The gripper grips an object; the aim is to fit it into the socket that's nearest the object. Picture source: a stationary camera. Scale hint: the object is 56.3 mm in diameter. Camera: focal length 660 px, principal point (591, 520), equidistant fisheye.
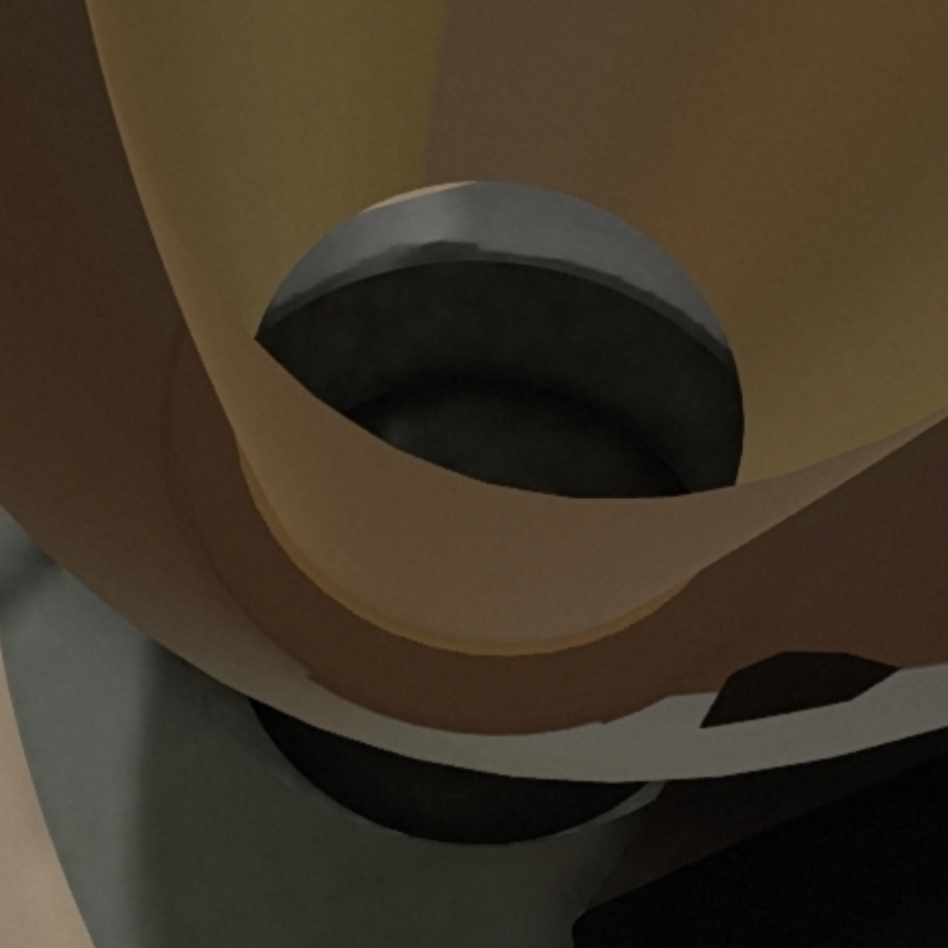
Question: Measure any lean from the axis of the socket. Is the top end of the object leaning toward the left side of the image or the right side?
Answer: Right side
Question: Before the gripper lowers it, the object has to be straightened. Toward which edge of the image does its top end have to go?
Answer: Left
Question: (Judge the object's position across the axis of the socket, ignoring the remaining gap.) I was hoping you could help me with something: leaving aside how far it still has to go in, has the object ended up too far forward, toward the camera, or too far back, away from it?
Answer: back
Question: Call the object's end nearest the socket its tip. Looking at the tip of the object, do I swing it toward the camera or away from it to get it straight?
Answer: Toward
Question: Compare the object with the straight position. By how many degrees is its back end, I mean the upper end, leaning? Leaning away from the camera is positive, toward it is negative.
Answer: -14°
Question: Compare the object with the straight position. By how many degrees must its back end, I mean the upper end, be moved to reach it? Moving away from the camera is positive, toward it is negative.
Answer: +14°
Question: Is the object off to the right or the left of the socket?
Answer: It's off to the right.
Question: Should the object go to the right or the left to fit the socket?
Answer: It should go to the left.
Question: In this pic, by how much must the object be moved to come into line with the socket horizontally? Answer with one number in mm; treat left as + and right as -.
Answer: +1.0 mm
